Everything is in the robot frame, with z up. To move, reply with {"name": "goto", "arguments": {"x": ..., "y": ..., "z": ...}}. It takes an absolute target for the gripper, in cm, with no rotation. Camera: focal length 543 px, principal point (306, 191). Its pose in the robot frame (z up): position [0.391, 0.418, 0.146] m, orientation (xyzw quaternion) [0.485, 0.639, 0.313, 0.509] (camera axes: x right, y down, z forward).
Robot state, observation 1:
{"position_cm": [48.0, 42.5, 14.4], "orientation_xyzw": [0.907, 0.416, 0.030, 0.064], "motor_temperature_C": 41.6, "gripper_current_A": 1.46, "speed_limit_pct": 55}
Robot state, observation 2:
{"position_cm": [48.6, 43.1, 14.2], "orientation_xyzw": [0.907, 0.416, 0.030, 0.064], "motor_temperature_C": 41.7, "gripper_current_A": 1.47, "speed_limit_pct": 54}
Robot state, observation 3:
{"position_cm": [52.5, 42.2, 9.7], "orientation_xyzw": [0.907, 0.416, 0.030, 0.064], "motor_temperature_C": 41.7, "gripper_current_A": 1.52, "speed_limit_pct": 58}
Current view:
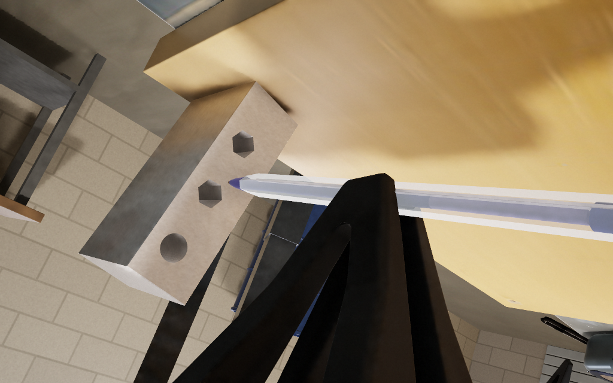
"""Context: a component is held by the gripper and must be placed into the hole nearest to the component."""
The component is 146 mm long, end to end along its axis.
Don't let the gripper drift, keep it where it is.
{"name": "goto", "arguments": {"x": 52.5, "y": 42.2, "z": 9.7}}

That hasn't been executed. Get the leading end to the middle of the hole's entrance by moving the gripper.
{"name": "goto", "arguments": {"x": 53.3, "y": 41.5, "z": 10.2}}
